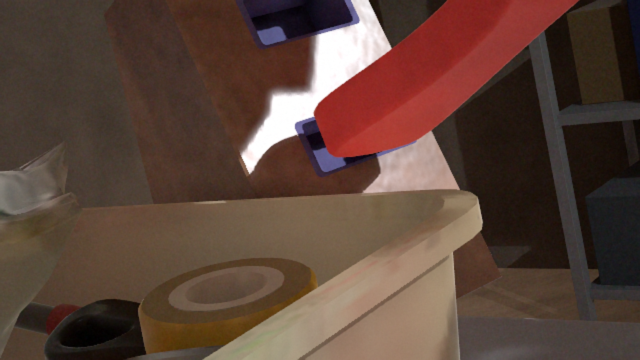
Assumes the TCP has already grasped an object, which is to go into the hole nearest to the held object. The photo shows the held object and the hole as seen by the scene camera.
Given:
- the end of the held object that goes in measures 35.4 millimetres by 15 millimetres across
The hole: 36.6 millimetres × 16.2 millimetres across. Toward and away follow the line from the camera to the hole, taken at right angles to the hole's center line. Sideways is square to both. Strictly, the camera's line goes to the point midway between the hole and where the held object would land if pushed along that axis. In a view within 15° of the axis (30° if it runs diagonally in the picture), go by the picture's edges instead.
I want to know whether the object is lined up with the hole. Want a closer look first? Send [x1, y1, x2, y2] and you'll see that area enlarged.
[210, 0, 560, 350]
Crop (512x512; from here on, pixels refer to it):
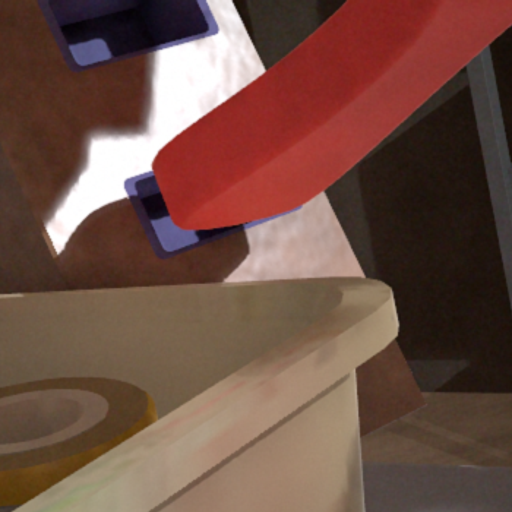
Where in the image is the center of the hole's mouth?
[216, 194]
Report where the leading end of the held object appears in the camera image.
[216, 195]
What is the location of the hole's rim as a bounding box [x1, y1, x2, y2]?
[132, 138, 295, 253]
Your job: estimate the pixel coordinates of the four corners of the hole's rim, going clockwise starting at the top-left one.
[132, 182], [263, 138], [295, 205], [165, 253]
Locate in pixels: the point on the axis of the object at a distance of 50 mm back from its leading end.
[346, 74]
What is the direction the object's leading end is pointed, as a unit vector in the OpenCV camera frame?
[-0.44, 0.40, 0.80]
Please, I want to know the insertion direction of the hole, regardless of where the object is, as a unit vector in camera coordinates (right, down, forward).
[-0.49, 0.33, 0.81]
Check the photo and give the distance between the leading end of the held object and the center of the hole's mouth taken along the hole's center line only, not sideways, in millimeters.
6.0 mm
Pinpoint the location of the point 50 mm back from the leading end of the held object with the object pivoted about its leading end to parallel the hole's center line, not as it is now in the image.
[359, 94]
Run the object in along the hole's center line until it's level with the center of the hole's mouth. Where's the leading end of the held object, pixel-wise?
[201, 206]
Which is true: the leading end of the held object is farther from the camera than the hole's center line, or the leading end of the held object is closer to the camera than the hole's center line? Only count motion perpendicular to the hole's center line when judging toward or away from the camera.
Closer
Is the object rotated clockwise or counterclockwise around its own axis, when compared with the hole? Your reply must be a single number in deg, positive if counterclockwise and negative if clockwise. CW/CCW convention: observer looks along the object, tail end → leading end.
-8
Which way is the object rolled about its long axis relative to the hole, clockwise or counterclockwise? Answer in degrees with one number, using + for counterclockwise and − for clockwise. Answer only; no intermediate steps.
-8
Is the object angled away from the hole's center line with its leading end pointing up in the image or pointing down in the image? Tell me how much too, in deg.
Down, 5 degrees
